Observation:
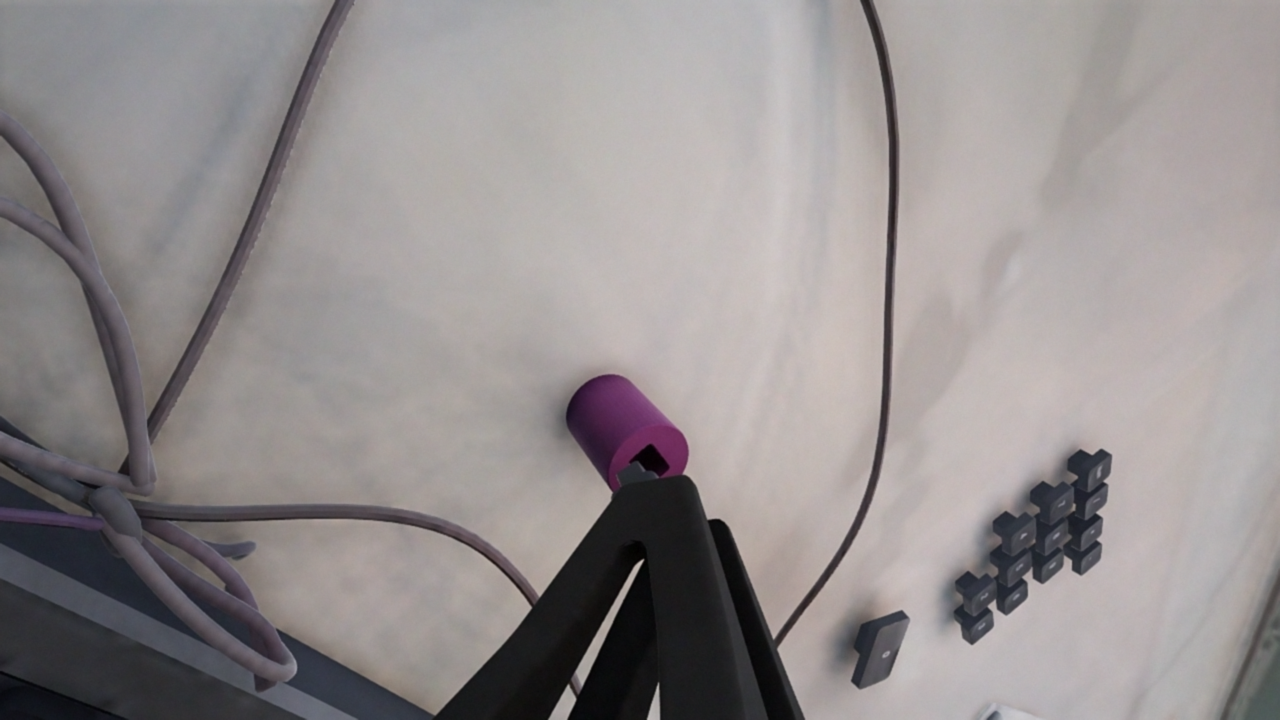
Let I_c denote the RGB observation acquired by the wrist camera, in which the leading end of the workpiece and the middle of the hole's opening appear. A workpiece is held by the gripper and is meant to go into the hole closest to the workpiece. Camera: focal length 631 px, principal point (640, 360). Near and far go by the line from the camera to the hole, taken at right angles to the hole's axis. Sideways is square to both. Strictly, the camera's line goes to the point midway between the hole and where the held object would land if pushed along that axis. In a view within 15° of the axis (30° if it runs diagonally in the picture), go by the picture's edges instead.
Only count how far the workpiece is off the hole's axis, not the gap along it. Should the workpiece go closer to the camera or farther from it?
Farther
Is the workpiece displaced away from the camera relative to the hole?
No
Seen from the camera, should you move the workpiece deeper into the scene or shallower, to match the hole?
Deeper
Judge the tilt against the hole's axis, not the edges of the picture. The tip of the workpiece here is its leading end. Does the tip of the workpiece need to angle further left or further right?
Further left
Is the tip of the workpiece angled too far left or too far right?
Too far right
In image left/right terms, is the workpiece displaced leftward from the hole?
Yes
